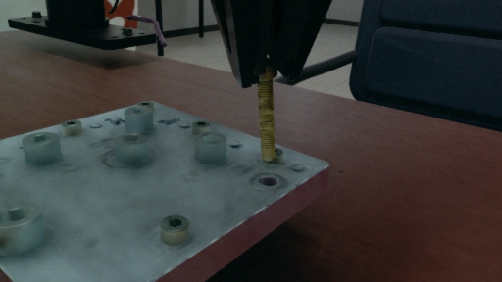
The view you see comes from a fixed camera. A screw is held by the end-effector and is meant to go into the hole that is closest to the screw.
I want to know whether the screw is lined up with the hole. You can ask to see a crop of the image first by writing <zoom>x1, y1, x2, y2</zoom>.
<zoom>200, 70, 340, 210</zoom>
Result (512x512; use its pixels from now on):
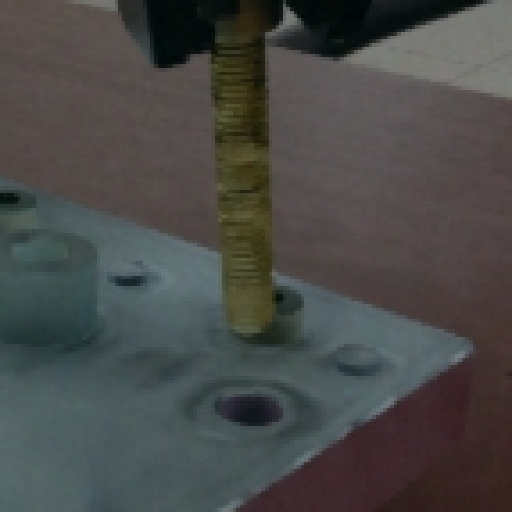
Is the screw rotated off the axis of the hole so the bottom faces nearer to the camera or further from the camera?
further
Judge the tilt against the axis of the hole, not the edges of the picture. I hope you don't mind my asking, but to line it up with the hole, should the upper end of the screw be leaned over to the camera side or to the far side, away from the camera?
Far side
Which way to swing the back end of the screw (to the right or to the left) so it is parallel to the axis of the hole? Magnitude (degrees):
right, 5 deg
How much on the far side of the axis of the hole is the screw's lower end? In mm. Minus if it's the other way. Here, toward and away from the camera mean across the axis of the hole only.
-0.6
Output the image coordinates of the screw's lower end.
[250, 325]
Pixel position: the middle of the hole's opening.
[250, 407]
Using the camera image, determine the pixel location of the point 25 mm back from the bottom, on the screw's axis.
[239, 78]
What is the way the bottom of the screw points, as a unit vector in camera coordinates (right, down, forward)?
[0.06, 0.88, 0.47]
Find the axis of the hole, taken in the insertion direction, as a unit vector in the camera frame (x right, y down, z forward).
[-0.04, 0.92, 0.39]
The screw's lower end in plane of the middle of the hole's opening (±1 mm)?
no
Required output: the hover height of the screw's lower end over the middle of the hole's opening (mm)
9.2 mm
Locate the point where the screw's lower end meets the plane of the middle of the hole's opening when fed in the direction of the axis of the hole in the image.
[244, 410]
